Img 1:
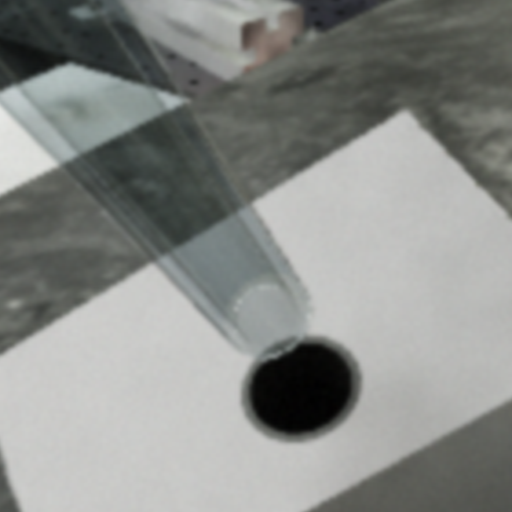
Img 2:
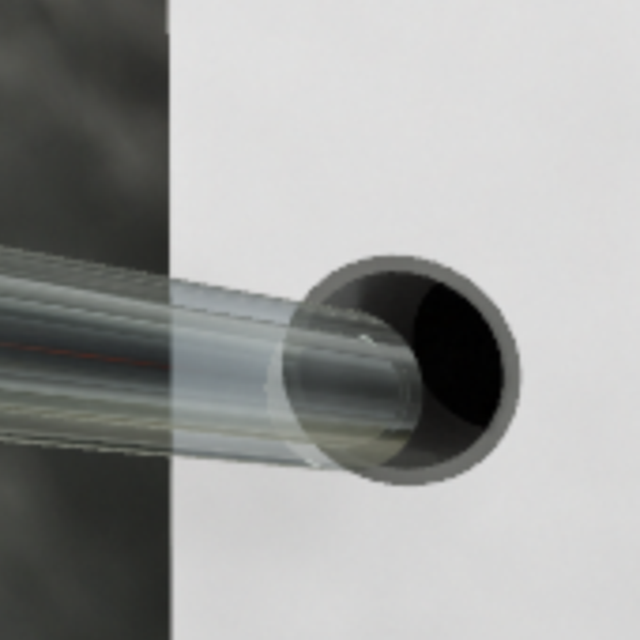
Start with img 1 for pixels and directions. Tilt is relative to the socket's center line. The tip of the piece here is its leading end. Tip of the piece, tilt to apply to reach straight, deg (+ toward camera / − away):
11°
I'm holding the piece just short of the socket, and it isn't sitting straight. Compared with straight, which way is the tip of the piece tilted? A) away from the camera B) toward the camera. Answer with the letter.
A
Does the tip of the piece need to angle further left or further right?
Further left
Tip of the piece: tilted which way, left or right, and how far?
5° to the right
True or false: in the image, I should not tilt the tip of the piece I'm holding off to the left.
False
